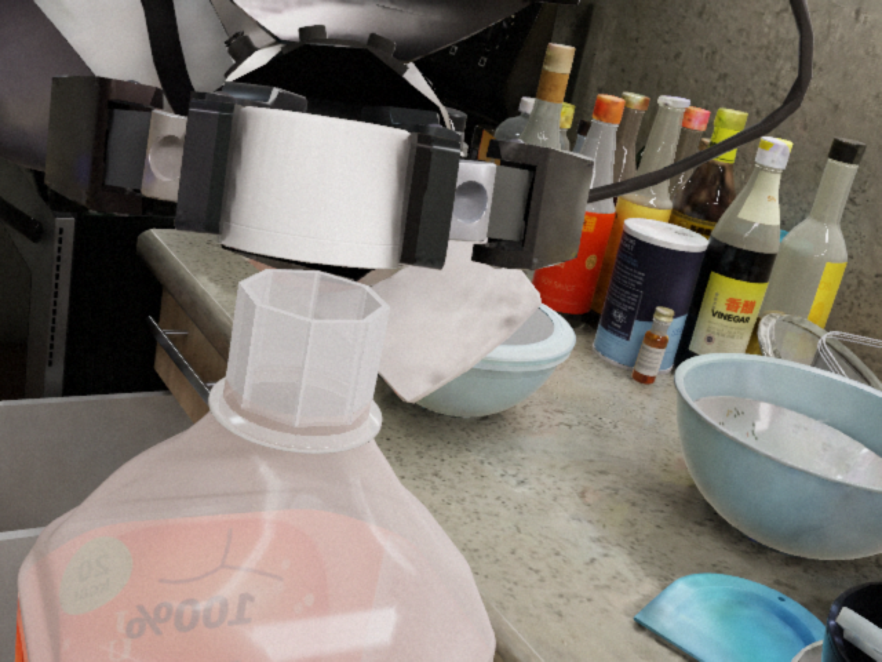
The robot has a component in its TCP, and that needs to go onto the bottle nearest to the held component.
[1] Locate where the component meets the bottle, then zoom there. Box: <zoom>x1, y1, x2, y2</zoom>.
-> <zoom>160, 50, 540, 430</zoom>
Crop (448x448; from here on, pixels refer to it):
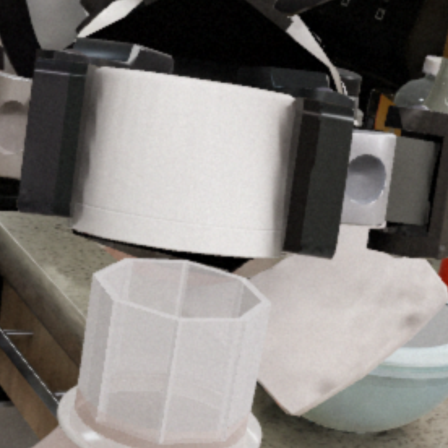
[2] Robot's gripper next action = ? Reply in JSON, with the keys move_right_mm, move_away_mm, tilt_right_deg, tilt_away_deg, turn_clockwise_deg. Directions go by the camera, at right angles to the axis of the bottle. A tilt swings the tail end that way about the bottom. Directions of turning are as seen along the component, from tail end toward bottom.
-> {"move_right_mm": 1.9, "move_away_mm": 2.1, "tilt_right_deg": 2, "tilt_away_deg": -12, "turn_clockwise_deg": 0}
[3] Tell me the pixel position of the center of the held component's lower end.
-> (177, 239)
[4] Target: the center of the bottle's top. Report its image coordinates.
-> (182, 288)
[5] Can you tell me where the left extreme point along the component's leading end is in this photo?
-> (66, 224)
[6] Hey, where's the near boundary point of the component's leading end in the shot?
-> (174, 251)
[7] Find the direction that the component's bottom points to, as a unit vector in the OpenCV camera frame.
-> [-0.14, 0.98, 0.16]
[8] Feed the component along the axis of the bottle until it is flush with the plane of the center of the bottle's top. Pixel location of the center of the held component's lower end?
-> (169, 290)
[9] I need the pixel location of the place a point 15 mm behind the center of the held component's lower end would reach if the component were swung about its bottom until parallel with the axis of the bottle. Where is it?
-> (193, 142)
